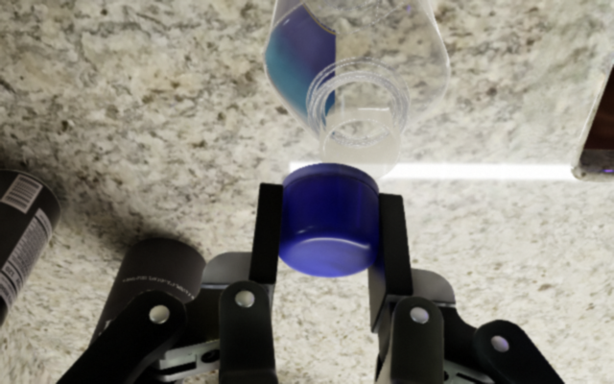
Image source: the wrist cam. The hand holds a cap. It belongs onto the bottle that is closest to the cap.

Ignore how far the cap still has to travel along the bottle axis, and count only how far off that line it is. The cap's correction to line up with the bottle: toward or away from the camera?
Toward
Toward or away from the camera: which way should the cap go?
Toward the camera
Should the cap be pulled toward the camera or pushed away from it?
pulled
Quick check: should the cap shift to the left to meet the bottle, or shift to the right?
It should shift to the right.
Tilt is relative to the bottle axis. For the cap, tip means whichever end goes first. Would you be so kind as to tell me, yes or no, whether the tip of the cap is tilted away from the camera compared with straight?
No
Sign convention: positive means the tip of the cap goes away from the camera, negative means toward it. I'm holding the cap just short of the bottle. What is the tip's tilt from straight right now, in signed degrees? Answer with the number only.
-14.7
